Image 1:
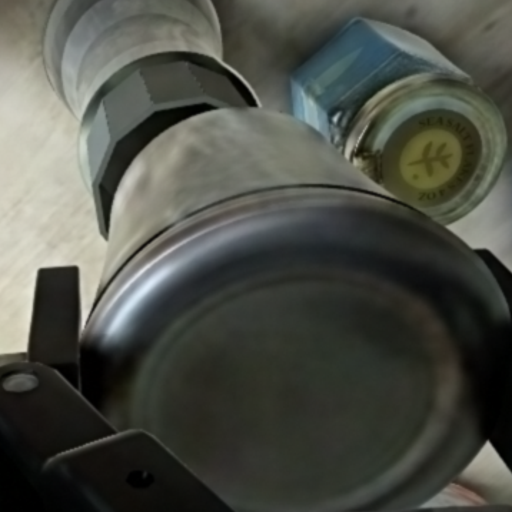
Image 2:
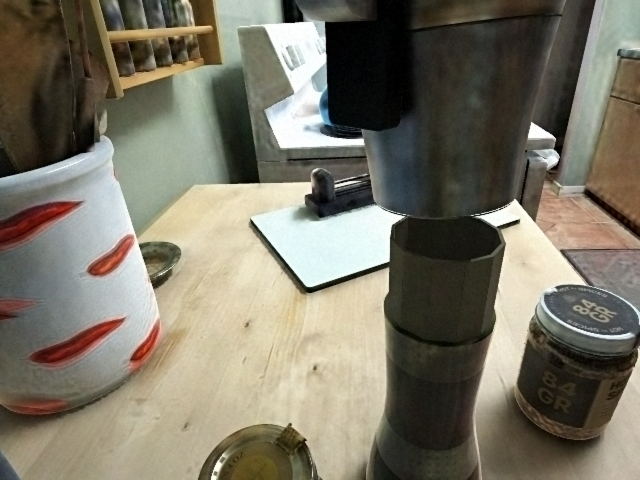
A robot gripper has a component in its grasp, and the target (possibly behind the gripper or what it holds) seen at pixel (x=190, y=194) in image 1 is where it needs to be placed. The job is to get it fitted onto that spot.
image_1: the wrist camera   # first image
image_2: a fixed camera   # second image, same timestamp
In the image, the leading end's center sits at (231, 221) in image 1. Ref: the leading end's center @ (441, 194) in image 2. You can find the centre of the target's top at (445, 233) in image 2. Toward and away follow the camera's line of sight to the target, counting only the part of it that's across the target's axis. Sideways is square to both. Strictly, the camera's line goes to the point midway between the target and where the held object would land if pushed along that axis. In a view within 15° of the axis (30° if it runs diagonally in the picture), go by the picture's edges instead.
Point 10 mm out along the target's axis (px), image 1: (197, 210)
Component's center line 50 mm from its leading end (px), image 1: (279, 362)
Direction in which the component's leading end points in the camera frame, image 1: [-0.01, -0.53, 0.84]
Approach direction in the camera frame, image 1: [-0.03, -0.45, 0.89]
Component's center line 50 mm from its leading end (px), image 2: (443, 39)
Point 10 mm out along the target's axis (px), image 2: (447, 210)
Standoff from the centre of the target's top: 18.2 mm
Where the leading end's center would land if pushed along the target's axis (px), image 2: (437, 239)
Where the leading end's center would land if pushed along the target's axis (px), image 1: (216, 191)

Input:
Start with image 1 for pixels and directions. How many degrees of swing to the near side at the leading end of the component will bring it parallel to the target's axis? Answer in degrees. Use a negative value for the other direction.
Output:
-4

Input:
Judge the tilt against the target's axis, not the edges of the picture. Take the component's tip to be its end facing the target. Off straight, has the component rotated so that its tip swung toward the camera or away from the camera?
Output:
Toward the camera

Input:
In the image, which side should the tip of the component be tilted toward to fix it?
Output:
Left

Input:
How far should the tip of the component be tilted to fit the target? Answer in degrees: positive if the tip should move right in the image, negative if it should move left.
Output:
-3°

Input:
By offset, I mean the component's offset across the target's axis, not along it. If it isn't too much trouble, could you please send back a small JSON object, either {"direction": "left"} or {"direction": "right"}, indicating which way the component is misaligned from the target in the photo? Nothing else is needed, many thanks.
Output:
{"direction": "right"}

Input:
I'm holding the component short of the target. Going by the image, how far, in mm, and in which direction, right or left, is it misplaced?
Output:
5.4 mm, right

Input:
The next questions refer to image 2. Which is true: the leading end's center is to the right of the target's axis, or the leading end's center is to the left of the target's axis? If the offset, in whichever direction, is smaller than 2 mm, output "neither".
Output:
Left
